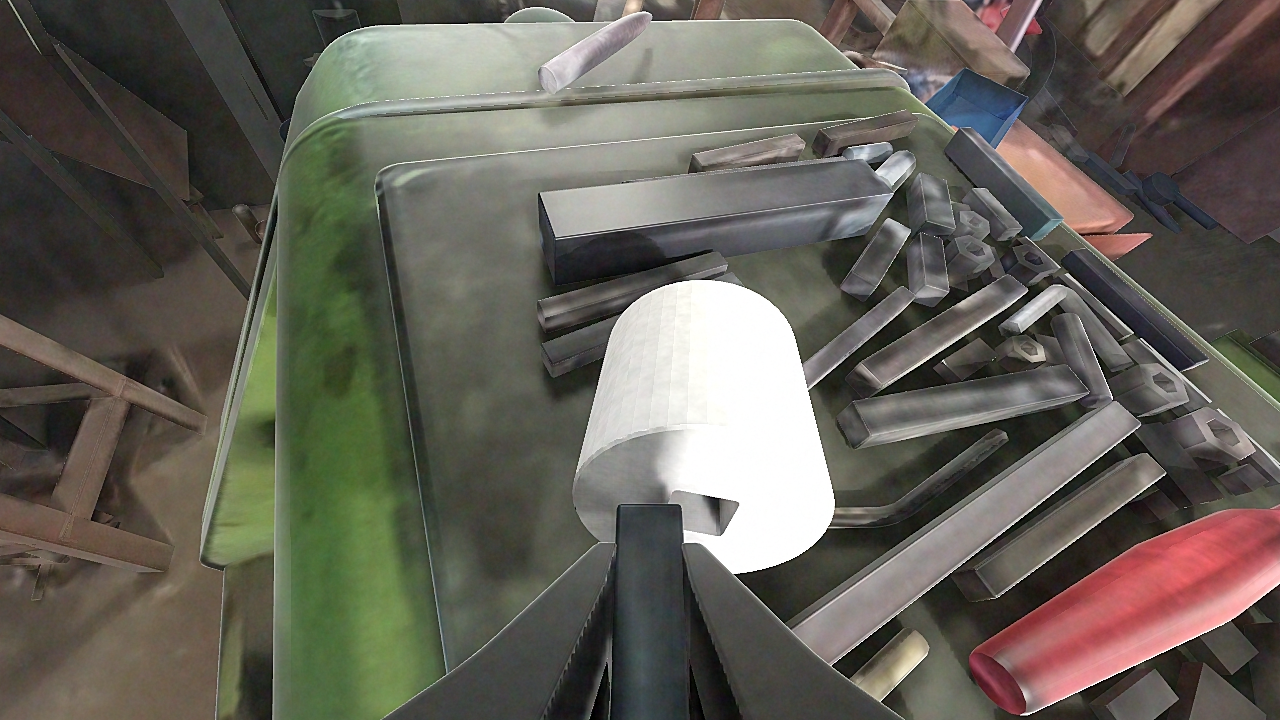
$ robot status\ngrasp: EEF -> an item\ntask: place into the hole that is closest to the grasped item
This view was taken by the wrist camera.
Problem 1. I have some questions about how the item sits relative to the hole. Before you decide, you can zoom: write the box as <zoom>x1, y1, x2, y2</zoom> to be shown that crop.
<zoom>430, 350, 800, 720</zoom>
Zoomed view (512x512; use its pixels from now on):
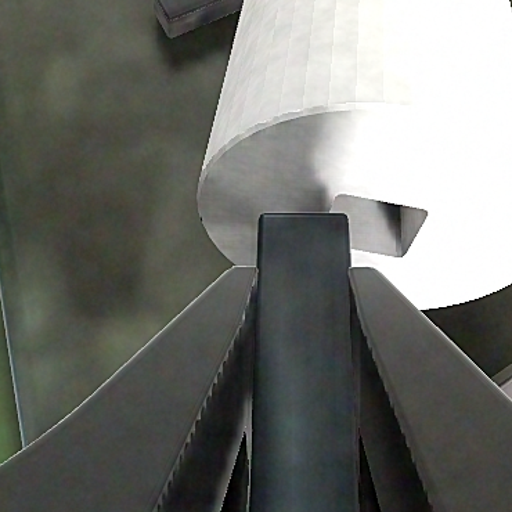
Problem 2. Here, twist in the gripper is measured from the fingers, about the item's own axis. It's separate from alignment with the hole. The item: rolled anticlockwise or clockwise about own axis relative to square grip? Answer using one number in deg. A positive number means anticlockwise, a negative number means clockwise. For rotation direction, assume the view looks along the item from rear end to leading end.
-1
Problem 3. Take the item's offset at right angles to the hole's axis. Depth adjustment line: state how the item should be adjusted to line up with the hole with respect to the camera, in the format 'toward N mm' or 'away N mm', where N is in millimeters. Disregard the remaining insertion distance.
away 5.2 mm
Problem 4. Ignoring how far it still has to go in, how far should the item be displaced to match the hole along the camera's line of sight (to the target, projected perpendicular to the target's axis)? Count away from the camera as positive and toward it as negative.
+5.2 mm
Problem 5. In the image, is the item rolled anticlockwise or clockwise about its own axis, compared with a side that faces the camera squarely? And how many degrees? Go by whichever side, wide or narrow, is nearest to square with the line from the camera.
0°
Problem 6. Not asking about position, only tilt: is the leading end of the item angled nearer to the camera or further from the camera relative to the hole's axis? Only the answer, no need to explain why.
nearer
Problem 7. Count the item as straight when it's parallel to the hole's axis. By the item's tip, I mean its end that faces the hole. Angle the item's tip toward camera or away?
away
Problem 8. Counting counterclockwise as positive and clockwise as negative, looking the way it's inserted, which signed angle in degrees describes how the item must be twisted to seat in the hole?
-10°
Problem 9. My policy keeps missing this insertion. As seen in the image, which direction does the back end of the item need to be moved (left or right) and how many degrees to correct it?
Left, 5 degrees
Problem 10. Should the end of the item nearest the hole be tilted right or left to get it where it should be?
right
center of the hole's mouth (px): [371, 227]
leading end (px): [303, 226]
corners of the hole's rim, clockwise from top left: [337, 192], [431, 210], [403, 258], [317, 242]
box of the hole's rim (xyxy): [317, 192, 431, 258]
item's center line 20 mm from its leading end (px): [304, 436]
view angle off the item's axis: 71°
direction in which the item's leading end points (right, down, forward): [0.01, -0.80, 0.60]
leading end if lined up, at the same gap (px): [371, 256]
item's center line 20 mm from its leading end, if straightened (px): [284, 424]
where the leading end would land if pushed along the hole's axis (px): [306, 197]
